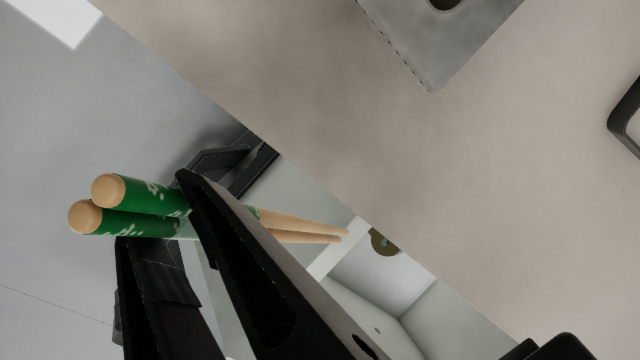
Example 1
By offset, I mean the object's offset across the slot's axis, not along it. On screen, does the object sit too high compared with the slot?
Yes
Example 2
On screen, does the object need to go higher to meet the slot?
No
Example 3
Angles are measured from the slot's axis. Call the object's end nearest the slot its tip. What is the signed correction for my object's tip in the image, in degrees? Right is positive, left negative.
4°
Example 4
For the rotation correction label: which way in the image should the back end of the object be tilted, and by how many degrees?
Left, 4°
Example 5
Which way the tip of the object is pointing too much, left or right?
It points too much to the left.
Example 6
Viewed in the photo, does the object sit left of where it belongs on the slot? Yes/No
Yes
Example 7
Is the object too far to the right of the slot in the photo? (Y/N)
N
